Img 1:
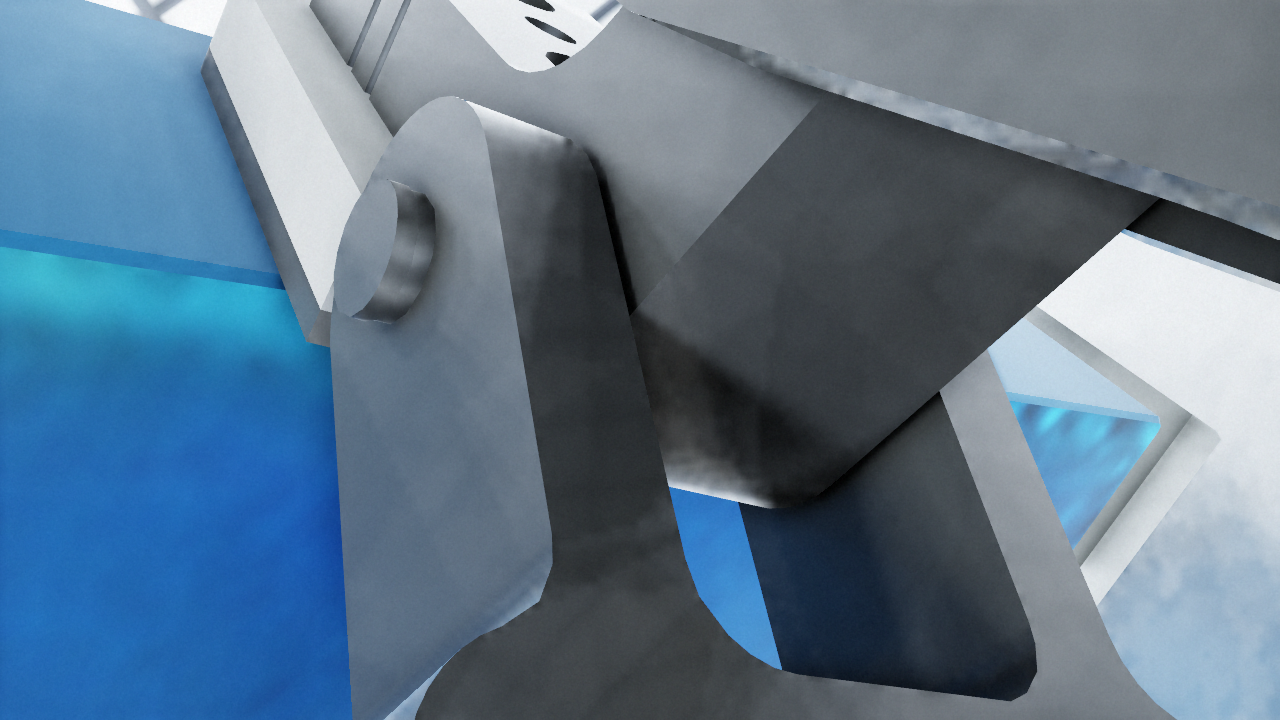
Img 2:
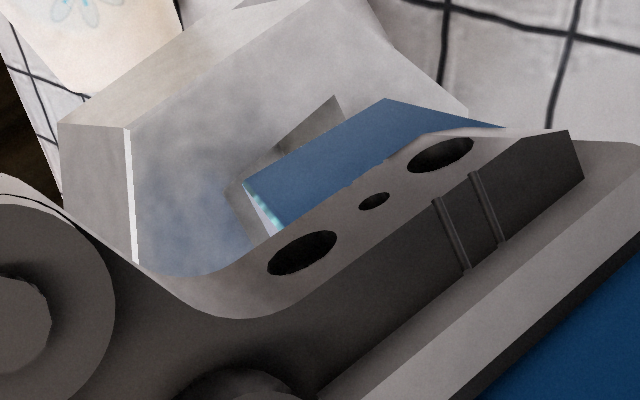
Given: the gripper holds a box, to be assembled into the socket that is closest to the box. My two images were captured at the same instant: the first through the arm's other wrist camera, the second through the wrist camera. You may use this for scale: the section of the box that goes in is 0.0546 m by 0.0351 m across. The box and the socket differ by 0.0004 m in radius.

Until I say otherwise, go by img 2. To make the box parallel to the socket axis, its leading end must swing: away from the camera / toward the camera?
toward

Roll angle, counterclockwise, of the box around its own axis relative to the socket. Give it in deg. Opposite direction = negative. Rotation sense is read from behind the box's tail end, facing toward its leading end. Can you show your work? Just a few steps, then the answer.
Across its leading end, its midline runs from [294, 281] to [428, 205]
Matched to the socket, that would run from [296, 285] to [427, 201]
So it's rolled about 3° clockwise
=> -3

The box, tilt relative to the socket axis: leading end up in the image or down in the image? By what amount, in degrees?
12° up
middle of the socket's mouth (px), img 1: [970, 560]
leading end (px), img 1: [900, 529]
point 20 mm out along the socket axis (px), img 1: [841, 504]
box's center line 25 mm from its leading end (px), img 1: [758, 529]
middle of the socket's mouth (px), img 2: [331, 236]
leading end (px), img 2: [362, 243]
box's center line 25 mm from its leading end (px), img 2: [404, 281]
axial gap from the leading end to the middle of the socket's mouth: 11.0 mm
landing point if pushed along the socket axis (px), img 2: [331, 235]
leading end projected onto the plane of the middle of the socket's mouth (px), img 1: [969, 559]
